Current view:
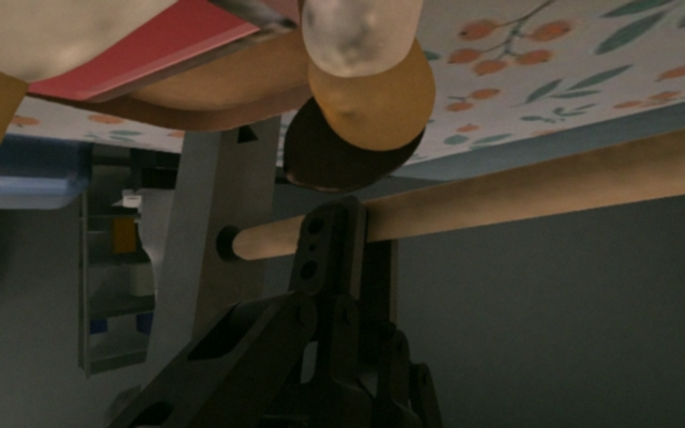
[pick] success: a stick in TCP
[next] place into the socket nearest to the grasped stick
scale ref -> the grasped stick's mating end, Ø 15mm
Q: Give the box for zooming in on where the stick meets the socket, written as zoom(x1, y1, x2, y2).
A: zoom(190, 180, 330, 320)
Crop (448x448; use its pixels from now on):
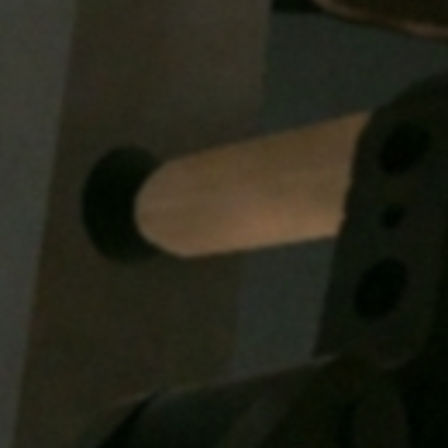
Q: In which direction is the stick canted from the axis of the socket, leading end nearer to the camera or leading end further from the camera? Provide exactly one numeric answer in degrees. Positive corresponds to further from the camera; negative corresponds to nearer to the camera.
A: 1
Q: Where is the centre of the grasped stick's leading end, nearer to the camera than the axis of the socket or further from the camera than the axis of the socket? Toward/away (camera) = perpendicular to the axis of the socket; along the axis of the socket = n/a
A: Nearer
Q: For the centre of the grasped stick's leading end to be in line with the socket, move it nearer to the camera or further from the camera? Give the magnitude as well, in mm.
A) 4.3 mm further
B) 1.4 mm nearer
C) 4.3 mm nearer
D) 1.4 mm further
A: A
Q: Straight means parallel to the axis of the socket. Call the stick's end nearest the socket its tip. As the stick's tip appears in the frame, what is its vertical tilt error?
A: Tip tilted down
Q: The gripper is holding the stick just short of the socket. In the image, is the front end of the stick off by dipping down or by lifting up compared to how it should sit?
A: down
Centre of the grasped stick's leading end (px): (162, 211)
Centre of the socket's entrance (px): (132, 206)
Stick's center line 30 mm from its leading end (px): (306, 183)
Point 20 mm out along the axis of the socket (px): (221, 199)
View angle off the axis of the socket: 39°
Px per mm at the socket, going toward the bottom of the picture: 6.3
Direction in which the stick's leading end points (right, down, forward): [-0.80, 0.18, 0.58]
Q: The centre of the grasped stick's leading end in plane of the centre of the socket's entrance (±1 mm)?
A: No
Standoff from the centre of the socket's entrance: 12.0 mm
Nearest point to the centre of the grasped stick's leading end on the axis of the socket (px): (184, 202)
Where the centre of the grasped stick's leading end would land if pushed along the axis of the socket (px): (110, 215)
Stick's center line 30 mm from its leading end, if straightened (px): (311, 202)
